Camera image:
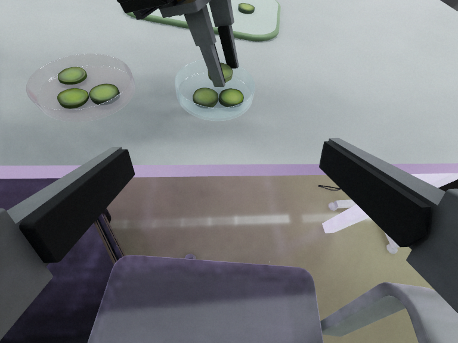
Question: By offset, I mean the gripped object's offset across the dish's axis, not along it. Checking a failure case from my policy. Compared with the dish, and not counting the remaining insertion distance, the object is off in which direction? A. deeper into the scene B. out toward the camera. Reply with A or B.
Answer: A
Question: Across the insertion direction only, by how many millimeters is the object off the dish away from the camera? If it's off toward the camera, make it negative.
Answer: +10.2 mm
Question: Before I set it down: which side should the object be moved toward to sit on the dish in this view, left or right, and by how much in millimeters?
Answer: Left, 5.8 millimeters
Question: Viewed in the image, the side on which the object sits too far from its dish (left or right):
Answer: Right
